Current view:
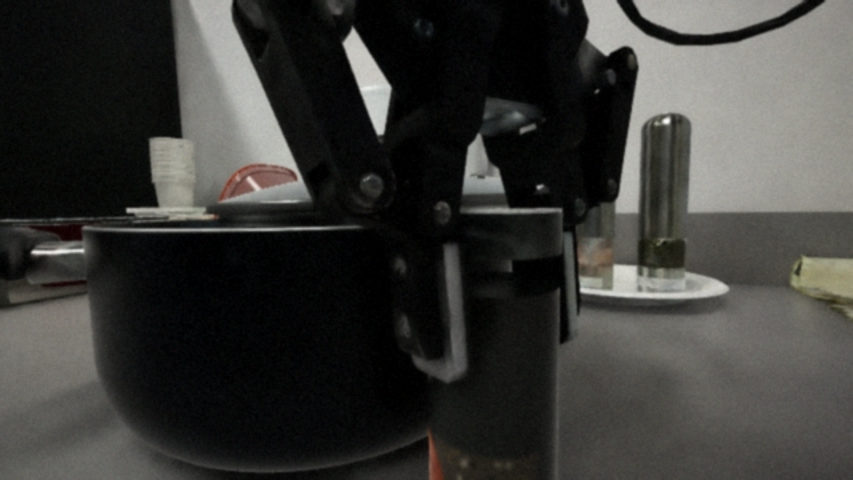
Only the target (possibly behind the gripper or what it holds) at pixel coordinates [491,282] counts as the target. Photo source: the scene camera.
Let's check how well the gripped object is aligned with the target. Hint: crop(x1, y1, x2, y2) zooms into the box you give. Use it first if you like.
crop(340, 120, 580, 360)
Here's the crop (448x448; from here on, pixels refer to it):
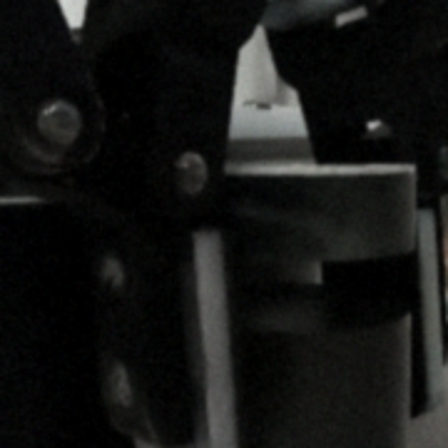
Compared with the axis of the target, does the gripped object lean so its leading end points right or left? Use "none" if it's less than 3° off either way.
none
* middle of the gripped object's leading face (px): [285, 244]
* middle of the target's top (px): [283, 302]
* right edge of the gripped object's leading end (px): [415, 245]
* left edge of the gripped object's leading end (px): [162, 243]
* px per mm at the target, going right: 6.1
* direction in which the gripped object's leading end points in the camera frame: [0.01, 1.00, 0.08]
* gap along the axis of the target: 9.7 mm
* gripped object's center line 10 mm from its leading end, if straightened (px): [285, 183]
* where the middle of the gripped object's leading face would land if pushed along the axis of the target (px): [285, 302]
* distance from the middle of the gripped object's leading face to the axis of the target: 0.5 mm
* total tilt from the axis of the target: 0°
